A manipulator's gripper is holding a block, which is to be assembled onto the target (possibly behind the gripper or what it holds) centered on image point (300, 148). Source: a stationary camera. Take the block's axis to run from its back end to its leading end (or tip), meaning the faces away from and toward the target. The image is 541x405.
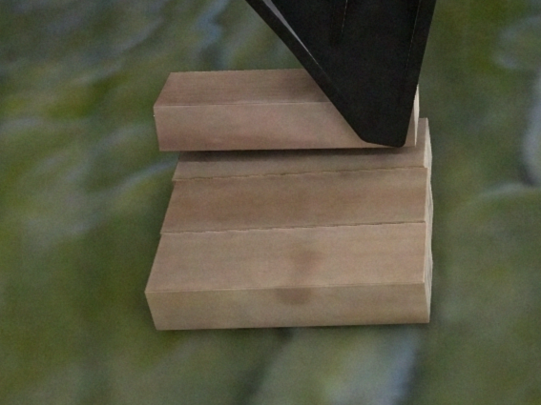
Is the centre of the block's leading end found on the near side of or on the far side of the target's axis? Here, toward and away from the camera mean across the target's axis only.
far side
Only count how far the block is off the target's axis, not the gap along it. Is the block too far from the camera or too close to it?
Too far from the camera, by 2 mm.
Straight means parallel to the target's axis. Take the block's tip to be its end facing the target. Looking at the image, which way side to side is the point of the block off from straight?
Left
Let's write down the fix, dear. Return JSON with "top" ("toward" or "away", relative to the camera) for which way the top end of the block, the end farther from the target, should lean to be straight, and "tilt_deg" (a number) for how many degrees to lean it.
{"top": "toward", "tilt_deg": 9}
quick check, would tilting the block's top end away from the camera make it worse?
yes
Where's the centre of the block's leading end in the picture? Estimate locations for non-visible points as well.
[290, 131]
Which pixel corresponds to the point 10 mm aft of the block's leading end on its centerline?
[287, 100]
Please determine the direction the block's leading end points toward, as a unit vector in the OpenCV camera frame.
[0.09, 0.86, 0.50]
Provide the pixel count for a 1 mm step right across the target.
3.4
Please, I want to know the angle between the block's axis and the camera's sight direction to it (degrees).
64°
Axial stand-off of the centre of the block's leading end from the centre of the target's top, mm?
5 mm
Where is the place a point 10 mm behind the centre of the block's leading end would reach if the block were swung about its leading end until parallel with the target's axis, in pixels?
[285, 103]
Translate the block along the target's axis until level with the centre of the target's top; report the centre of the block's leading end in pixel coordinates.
[293, 144]
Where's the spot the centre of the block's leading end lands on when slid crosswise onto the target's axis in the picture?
[297, 134]
